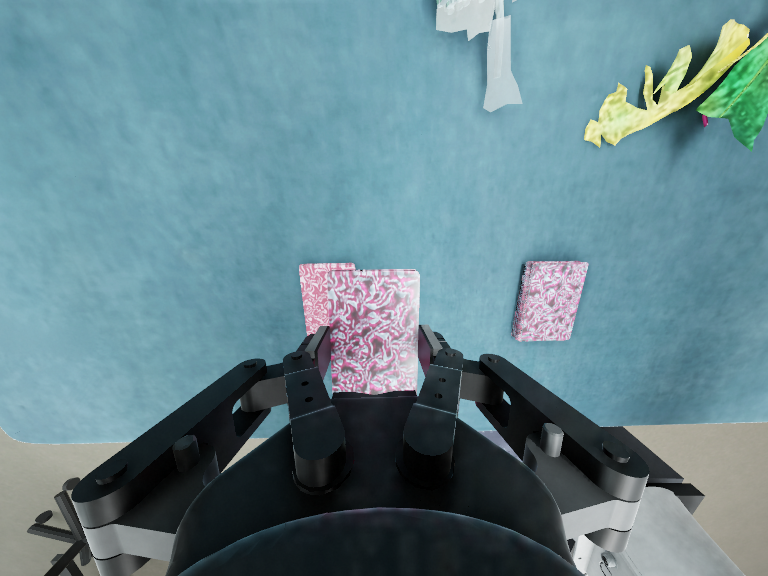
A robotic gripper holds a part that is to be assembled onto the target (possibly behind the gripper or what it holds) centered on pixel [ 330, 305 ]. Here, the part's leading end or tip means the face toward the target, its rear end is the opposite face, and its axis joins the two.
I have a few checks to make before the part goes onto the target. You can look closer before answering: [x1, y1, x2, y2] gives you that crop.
[230, 170, 540, 480]
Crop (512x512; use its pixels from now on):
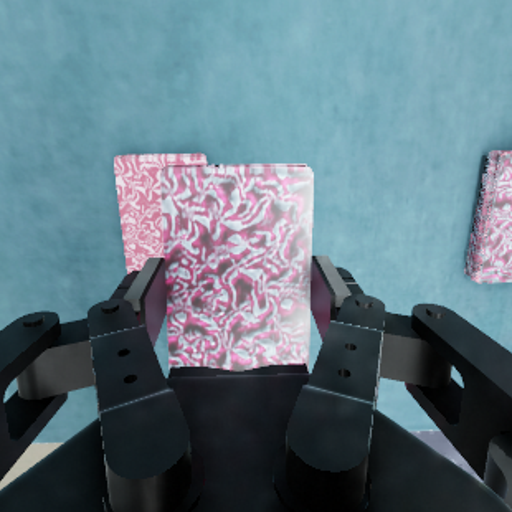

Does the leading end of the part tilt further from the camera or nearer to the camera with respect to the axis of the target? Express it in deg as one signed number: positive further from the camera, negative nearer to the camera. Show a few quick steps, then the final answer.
If it were straight, the part would be seen about 29° from end-on
It's seen about 22° from end-on
Its rear end leans 29 - 22 = 7° nearer to the camera, so its leading end points further from the camera
Answer: 7

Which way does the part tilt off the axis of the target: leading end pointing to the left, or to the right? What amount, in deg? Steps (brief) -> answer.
Leading end at (238, 275)
10 mm back along its center line: (238, 285)
If it were straight, that would be at (237, 288)
The difference has a component of 0.9 px to the left
At about 2.61 px/mm, that's 0.9 / 2.61 = 0.3 mm
Its rear end leans asin(0.3 / 10) = 2° that way, so its leading end points to the right
Answer: Right, 2°

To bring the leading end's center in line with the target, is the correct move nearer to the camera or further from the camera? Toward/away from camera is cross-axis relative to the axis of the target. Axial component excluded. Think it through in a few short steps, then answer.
Leading end at (238, 275), target at (165, 224)
Gap along the axis ≈ 97.7 mm
Pushed straight on, it lands at (239, 200)
Its miss has a component of 43.0 px nearer to the camera
Scale that way ≈ 1.43 px/mm
Offset = 43.0 / 1.43 = 30.1 mm
Answer: Further
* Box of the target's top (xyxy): [112, 155, 213, 286]
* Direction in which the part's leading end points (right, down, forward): [-0.04, -0.17, 0.99]
